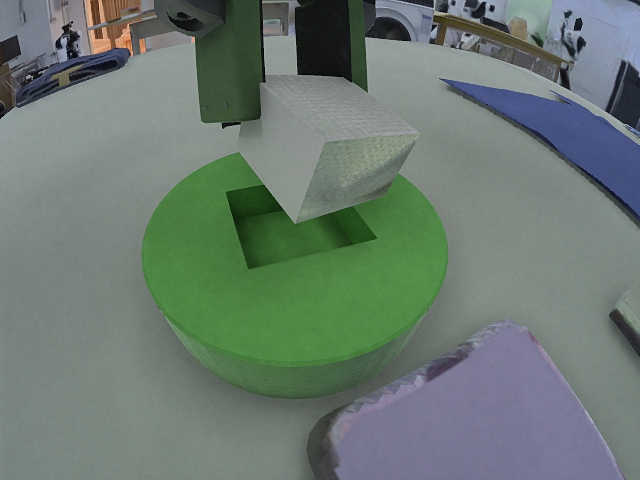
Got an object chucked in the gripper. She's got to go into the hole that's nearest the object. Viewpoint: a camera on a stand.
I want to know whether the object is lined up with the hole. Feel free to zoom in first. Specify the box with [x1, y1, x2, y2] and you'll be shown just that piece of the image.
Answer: [130, 70, 450, 390]
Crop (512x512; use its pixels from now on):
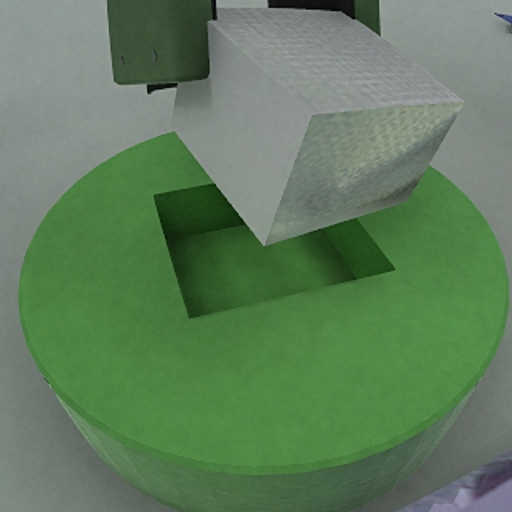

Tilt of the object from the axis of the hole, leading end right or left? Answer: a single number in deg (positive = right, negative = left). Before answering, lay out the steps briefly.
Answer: Leading end at (291, 162)
20 mm back along its center line: (332, 54)
If it were straight, that would be at (296, 43)
The difference has a component of 35.5 px right
At about 7.24 px/mm, that's 35.5 / 7.24 = 4.9 mm
Its back end leans asin(4.9 / 20) = 14° that way, so its leading end points left
Answer: -14

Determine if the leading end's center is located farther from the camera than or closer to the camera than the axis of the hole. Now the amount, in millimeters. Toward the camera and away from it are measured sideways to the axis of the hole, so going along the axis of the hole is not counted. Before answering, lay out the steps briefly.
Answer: Leading end at (291, 162), hole at (263, 228)
Gap along the axis ≈ 13.3 mm
Pushed straight in, it lands at (288, 226)
Its miss has a component of 2.4 px farther from the camera
Scale that way ≈ 3.56 px/mm
Offset = 2.4 / 3.56 = 0.7 mm
Answer: farther, 0.7 mm

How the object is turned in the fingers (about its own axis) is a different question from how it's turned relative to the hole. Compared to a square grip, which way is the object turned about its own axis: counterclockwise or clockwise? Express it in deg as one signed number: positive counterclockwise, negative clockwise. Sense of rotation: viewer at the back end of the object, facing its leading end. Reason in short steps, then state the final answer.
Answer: Across its leading end, its midline runs from (249, 114) to (341, 222)
Square in the fingers, that would run from (245, 114) to (345, 220)
So it's rolled about 3° clockwise
Answer: -3

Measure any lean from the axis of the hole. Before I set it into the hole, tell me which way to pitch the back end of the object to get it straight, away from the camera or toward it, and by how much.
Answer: Away from the camera by 6°

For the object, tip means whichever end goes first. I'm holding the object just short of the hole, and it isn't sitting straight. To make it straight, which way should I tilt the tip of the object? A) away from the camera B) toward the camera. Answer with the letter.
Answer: B

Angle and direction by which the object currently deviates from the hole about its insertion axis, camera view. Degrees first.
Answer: 16° counterclockwise

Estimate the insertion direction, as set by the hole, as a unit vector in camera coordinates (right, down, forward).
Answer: [-0.05, 0.71, 0.70]

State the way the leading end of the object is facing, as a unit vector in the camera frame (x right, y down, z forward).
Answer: [-0.30, 0.61, 0.74]
